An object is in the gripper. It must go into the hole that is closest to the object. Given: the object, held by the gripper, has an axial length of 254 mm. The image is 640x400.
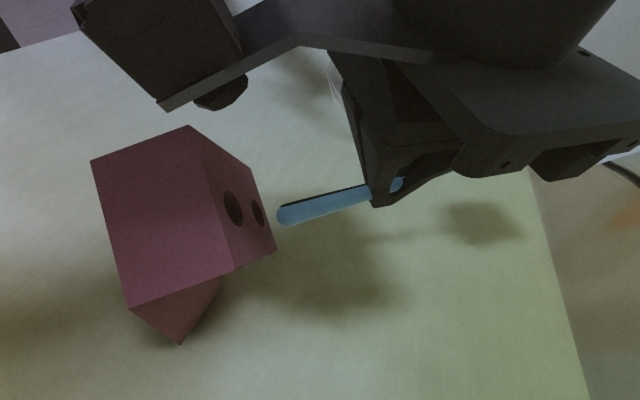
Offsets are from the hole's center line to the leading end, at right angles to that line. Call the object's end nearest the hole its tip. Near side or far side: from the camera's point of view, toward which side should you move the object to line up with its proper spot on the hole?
Near side

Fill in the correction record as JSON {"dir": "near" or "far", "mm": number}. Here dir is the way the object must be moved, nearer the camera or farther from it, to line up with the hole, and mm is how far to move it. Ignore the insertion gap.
{"dir": "near", "mm": 5.1}

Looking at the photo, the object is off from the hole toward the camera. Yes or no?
No

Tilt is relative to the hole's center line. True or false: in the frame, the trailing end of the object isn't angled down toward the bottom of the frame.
False

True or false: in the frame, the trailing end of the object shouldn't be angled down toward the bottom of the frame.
True

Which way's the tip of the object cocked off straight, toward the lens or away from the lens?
Toward

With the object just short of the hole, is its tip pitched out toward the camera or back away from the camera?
Out toward the camera

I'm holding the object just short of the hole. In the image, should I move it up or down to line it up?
up
